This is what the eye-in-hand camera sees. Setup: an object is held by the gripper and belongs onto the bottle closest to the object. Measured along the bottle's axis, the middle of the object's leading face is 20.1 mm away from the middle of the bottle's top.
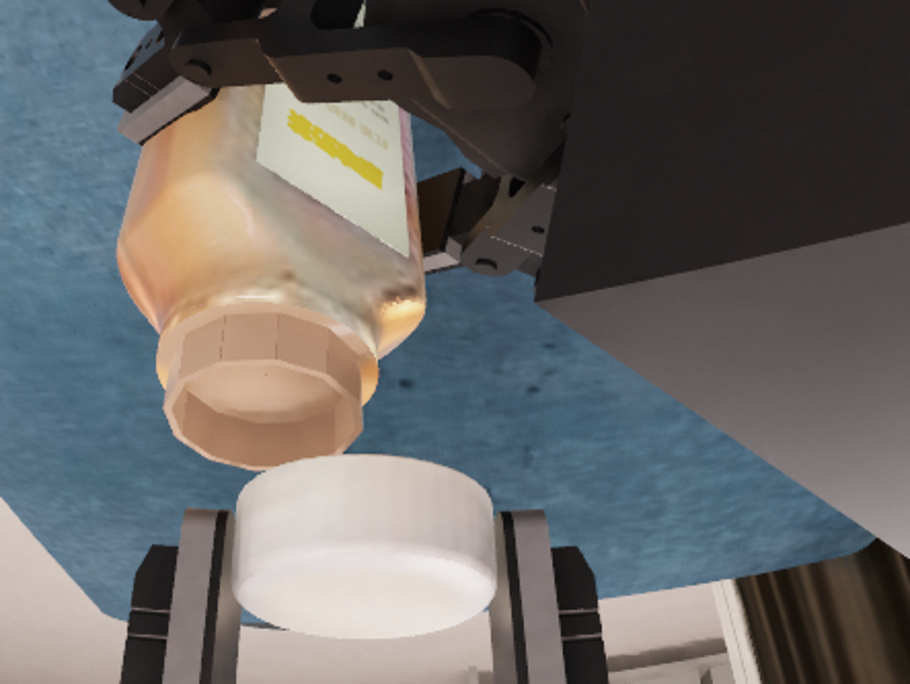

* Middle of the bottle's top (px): (263, 421)
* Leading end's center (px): (363, 512)
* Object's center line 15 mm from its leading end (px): (364, 600)
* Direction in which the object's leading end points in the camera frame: [-0.01, -0.70, 0.71]
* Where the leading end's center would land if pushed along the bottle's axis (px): (362, 410)

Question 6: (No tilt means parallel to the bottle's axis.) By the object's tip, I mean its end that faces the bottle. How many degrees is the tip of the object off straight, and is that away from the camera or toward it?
2°, toward the camera

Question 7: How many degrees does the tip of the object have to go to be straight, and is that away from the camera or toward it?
2°, away from the camera

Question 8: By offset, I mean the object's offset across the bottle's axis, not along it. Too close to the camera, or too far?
Too close.

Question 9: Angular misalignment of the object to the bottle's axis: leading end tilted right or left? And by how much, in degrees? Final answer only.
Right, 1 deg

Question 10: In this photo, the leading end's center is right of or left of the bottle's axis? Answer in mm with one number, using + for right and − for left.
17.2

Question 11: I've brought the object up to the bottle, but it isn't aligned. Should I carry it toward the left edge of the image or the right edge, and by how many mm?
The left edge, 17.2 mm
